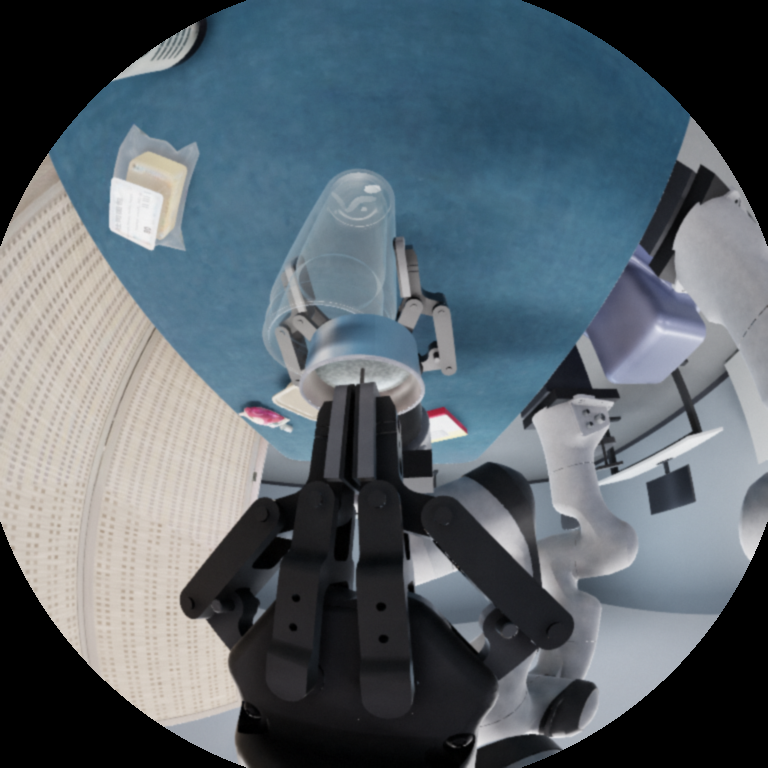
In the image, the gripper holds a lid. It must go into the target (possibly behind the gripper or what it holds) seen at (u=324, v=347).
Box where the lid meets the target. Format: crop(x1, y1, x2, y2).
crop(210, 160, 520, 470)
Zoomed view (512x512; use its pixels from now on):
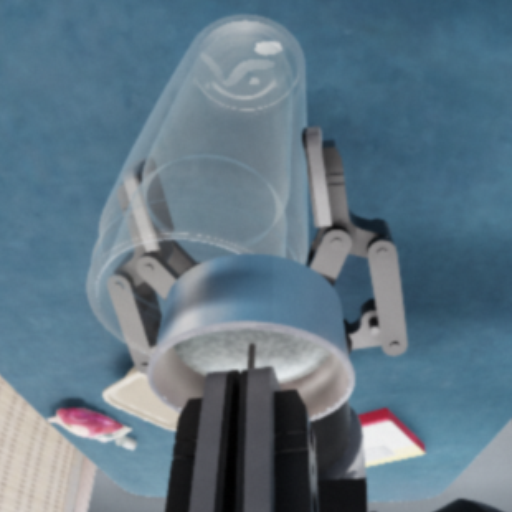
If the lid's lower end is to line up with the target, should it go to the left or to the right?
left
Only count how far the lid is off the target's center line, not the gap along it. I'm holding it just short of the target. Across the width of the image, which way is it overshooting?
To the right.
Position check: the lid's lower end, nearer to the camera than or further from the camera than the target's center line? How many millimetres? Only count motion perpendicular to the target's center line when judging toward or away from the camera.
7.1 mm nearer
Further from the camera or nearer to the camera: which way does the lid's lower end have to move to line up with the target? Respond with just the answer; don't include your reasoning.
further
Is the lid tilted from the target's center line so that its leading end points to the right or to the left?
left
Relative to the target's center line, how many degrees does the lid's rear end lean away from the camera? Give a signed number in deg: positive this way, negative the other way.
-0.8
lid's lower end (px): [253, 316]
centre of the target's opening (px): [189, 309]
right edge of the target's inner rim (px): [283, 321]
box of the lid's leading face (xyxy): [165, 253, 341, 363]
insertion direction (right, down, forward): [0.02, -0.86, 0.51]
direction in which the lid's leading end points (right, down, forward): [-0.01, -0.86, 0.52]
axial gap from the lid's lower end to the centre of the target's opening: 4.9 mm
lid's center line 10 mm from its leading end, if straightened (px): [250, 347]
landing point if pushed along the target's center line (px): [254, 302]
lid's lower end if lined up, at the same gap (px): [187, 323]
